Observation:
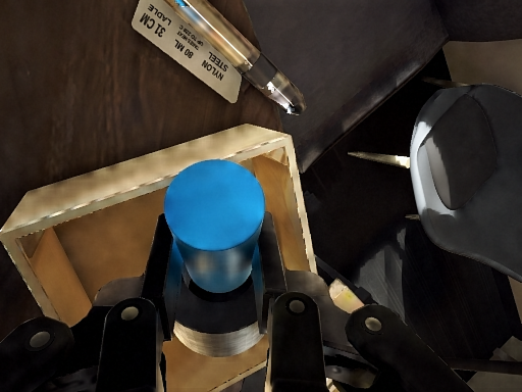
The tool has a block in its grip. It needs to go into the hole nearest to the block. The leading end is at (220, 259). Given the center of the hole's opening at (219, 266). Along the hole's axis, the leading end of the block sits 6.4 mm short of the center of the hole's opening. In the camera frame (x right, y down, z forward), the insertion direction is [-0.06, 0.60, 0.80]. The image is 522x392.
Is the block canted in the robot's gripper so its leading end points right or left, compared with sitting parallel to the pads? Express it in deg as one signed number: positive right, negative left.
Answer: 0.6
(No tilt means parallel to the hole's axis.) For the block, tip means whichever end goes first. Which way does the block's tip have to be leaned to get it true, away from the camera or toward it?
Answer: Toward
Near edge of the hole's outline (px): (222, 302)
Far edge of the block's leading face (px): (217, 228)
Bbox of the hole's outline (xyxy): [182, 234, 256, 302]
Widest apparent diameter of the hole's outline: 74 px
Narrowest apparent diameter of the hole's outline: 68 px
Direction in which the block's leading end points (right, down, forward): [-0.08, 0.44, 0.89]
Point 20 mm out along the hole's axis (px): (218, 244)
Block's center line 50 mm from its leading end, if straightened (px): (215, 190)
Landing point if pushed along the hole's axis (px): (220, 265)
